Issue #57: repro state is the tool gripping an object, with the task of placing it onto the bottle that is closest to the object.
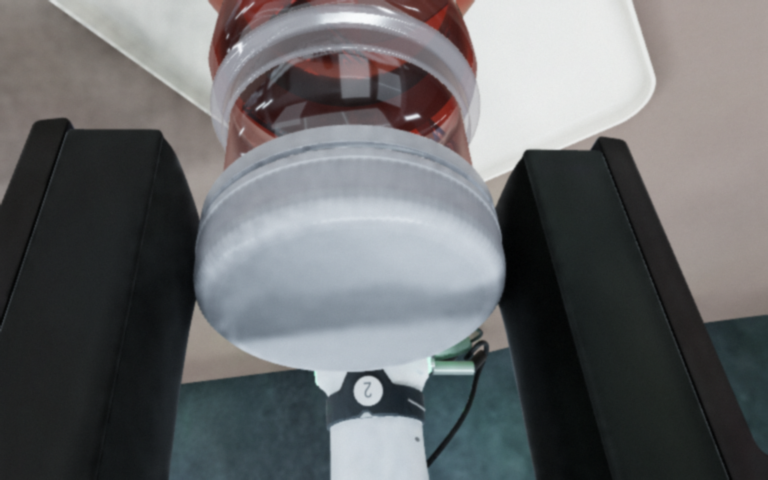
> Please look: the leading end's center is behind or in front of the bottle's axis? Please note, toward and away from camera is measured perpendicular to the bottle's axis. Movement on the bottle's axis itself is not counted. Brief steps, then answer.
Leading end at [351, 237], bottle at [351, 199]
Gap along the axis ≈ 5.0 mm
Pushed straight on, it lands at [350, 208]
Its miss has a component of 8.7 px away from the viewer
Scale that way ≈ 4.1 px/mm
Offset = 8.7 / 4.1 = 2.1 mm
So: Behind
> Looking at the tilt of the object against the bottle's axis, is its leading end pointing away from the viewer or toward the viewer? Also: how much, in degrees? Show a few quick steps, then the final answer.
If it were straight, the object would be seen about 58° from end-on
It's seen about 51° from end-on
Its rear end leans 58 - 51 = 7° toward the viewer, so its leading end points away from the viewer
So: Away, 7°
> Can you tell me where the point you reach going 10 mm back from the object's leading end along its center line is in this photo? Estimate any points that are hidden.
[353, 298]
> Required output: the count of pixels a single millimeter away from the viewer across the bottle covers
4.2
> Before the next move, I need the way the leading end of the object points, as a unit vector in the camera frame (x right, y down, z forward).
[-0.07, -0.78, 0.62]
